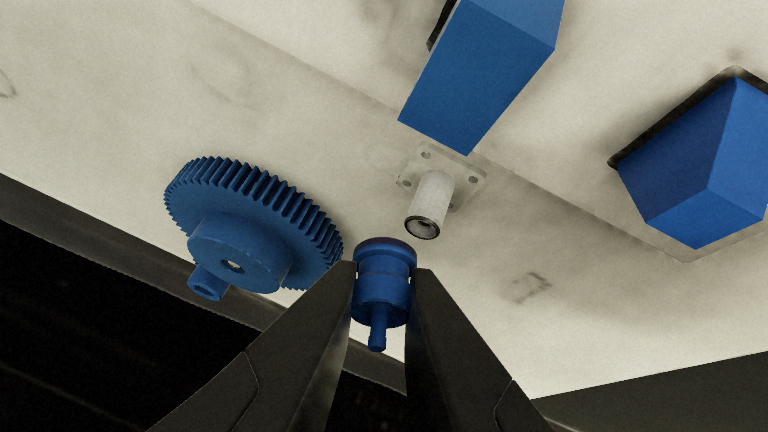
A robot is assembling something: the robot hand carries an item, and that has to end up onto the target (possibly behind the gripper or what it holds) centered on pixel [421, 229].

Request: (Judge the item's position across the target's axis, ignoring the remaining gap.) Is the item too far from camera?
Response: Yes

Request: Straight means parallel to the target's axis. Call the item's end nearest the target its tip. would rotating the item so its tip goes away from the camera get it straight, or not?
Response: no

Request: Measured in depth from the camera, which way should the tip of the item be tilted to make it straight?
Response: Toward the camera

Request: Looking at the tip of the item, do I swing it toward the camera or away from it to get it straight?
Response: Toward

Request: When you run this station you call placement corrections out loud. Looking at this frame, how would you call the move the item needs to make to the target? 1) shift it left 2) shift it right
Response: 2

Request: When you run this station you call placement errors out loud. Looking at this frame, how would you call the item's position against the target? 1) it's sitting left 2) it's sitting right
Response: 1

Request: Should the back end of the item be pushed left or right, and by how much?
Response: Left, 14°

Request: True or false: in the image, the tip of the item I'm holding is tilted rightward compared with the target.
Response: False
